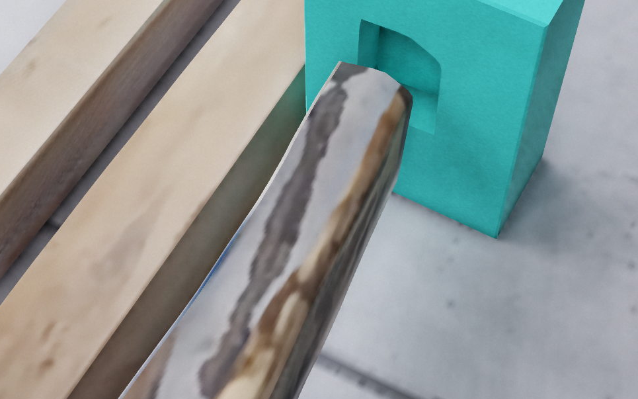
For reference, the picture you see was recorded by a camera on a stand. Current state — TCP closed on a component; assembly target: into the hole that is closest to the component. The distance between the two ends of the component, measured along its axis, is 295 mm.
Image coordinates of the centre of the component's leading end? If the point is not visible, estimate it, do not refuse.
(368, 118)
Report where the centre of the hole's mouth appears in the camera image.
(397, 79)
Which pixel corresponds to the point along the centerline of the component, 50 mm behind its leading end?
(298, 250)
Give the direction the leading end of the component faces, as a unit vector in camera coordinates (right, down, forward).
[0.34, -0.65, 0.68]
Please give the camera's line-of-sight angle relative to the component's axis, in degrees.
43 deg
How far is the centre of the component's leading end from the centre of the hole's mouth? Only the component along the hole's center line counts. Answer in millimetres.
15 mm
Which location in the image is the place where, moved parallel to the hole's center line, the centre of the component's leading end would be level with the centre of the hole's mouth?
(395, 78)
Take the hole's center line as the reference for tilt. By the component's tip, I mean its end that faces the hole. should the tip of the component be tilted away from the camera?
no
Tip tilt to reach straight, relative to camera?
15° toward the camera.
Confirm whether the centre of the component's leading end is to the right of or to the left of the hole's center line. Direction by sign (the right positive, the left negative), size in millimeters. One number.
-1
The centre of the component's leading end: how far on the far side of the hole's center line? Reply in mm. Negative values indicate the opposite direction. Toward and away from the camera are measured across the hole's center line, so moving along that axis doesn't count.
0
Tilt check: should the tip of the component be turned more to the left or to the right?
right
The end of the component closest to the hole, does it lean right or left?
It leans left.
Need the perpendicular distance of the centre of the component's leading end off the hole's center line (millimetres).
1 mm
